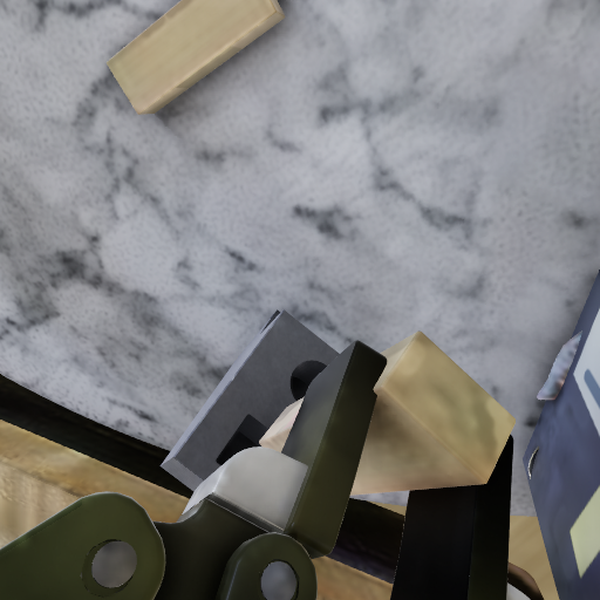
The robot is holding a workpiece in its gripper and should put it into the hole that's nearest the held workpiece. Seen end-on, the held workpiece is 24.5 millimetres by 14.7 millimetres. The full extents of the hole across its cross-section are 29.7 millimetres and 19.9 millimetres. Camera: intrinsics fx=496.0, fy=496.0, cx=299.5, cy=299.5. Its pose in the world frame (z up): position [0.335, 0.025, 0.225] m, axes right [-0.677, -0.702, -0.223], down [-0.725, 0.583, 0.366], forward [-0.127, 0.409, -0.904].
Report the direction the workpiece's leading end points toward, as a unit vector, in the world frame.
[-0.14, 0.82, -0.56]
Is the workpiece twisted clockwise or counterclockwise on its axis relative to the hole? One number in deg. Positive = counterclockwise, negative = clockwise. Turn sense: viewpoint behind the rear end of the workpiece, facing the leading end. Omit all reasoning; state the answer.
-5
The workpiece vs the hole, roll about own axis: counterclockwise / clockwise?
clockwise
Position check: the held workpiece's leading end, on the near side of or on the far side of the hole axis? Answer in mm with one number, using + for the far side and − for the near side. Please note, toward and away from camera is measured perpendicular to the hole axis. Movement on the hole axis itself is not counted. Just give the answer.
+3
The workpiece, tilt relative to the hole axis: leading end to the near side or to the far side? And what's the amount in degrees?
far side, 1 degree
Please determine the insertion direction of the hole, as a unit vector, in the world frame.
[-0.13, 0.82, -0.55]
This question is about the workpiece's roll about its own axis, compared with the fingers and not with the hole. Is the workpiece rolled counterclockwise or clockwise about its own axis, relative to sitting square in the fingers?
clockwise
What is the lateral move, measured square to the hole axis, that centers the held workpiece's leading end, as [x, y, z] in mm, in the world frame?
[1.7, 1.5, 1.8]
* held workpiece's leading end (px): (302, 451)
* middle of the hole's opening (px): (265, 462)
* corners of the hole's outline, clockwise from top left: (248, 413), (313, 463), (284, 513), (214, 461)
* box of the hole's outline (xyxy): [214, 413, 313, 513]
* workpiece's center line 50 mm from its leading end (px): (384, 425)
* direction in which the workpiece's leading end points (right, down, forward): [-0.35, 0.37, 0.86]
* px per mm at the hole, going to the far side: 2.8
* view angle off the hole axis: 18 degrees
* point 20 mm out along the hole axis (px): (285, 456)
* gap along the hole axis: 27 mm
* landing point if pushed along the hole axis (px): (273, 460)
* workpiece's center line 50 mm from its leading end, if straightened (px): (387, 425)
